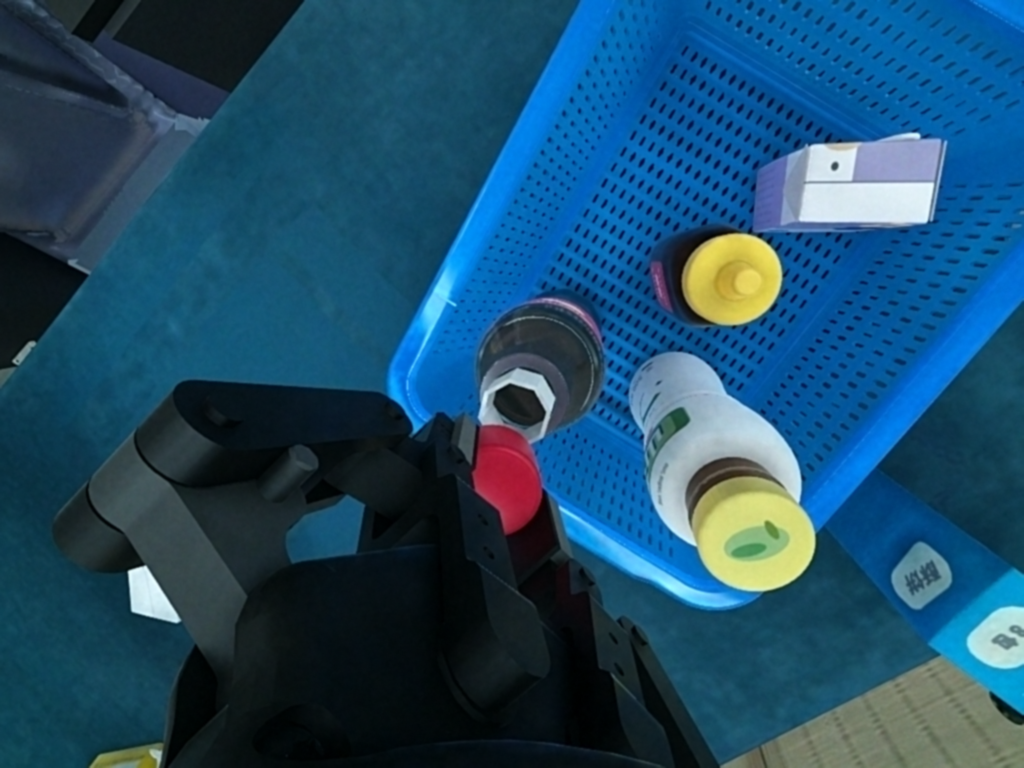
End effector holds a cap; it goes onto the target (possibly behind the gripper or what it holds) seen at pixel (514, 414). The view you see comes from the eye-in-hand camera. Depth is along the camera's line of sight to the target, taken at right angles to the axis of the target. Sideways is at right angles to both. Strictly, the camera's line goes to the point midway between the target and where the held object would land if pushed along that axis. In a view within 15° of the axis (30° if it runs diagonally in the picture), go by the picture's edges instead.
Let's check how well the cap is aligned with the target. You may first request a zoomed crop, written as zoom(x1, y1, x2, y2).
zoom(380, 330, 630, 580)
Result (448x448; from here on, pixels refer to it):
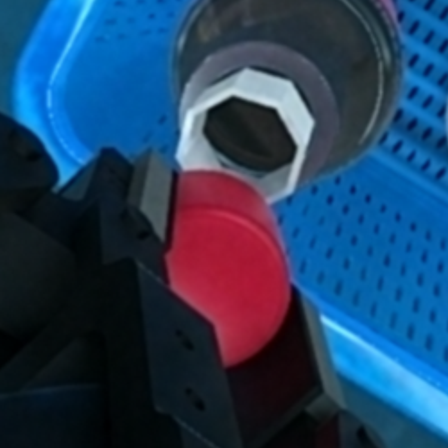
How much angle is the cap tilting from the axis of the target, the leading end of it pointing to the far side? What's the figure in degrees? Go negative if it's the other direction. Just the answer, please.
6
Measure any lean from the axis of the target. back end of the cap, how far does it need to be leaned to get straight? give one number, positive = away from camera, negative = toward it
+6°
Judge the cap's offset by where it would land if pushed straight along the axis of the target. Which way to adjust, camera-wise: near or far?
Near.
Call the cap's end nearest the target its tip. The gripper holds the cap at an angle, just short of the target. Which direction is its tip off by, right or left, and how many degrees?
Left, 11 degrees
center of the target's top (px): [240, 151]
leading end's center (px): [200, 246]
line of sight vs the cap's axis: 22°
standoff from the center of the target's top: 6 mm
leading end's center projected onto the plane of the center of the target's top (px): [206, 234]
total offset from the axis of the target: 18 mm
